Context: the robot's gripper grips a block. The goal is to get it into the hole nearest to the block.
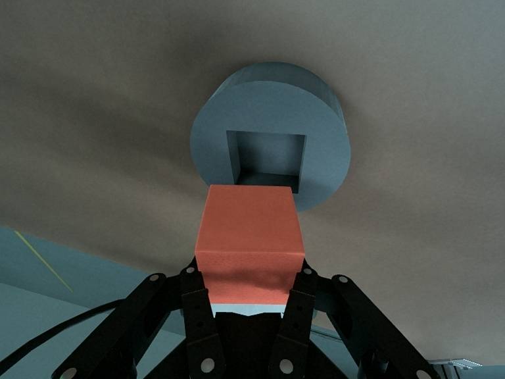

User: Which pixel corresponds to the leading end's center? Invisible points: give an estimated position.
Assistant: (250, 213)
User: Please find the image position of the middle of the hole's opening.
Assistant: (265, 164)
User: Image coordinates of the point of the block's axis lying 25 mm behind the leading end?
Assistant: (249, 237)
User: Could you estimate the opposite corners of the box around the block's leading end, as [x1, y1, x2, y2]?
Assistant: [210, 184, 291, 237]
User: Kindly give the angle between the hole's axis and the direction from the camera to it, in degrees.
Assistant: 38
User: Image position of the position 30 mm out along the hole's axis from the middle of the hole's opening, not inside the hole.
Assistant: (259, 189)
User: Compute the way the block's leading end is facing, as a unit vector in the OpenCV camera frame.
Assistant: [0.00, -0.62, 0.79]
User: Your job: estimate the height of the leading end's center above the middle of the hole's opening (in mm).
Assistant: 32.3
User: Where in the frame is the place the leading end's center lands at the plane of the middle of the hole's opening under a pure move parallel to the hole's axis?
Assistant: (256, 187)
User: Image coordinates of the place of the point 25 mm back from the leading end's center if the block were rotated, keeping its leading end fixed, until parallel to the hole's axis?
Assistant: (243, 239)
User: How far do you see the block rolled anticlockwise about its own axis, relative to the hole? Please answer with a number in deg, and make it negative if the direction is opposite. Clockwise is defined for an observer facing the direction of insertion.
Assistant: -3
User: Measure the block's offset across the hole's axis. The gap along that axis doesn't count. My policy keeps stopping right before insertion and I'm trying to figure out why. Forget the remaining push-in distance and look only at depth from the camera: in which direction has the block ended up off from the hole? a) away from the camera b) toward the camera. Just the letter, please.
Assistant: a
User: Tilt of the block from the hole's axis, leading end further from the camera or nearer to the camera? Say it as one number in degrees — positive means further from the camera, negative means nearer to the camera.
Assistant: 8
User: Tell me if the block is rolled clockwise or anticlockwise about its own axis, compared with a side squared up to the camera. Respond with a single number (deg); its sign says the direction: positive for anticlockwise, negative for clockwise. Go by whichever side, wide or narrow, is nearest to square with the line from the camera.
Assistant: 0
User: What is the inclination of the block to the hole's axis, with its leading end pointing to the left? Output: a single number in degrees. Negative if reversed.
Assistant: 9
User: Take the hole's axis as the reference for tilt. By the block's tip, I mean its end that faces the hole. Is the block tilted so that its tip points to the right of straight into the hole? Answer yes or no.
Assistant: no
